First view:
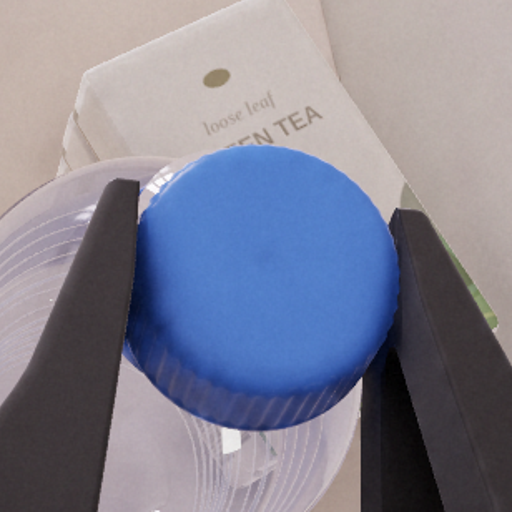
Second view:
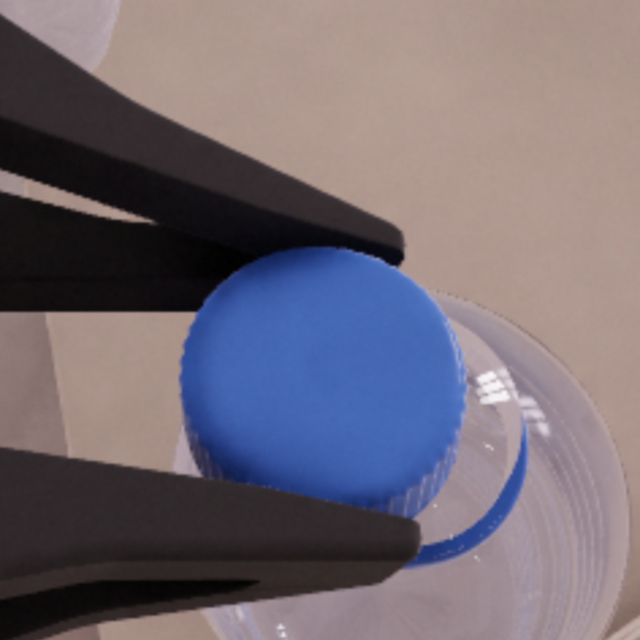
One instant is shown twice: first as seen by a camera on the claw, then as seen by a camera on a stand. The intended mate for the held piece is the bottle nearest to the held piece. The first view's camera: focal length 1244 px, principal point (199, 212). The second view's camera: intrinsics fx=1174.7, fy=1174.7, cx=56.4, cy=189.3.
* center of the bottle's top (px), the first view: (233, 246)
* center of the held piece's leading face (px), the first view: (250, 303)
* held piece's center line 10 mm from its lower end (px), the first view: (264, 271)
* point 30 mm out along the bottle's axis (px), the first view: (304, 144)
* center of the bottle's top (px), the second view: (401, 415)
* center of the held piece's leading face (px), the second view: (318, 410)
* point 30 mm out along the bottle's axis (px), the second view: (411, 337)
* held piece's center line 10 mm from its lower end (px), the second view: (319, 378)
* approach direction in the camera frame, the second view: [0.23, 0.40, 0.89]
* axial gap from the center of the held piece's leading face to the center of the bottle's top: 0.58 cm
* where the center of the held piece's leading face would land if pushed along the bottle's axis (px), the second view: (320, 422)
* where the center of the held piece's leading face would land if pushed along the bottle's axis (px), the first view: (238, 318)

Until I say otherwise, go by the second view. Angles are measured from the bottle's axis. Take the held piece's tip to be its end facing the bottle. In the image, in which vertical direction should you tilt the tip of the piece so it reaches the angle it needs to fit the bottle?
Up

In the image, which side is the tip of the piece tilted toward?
Left

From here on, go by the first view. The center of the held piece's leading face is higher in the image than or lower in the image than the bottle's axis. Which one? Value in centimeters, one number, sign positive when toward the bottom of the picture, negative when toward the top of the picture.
0.90

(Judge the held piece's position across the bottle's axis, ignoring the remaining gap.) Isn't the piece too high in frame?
No
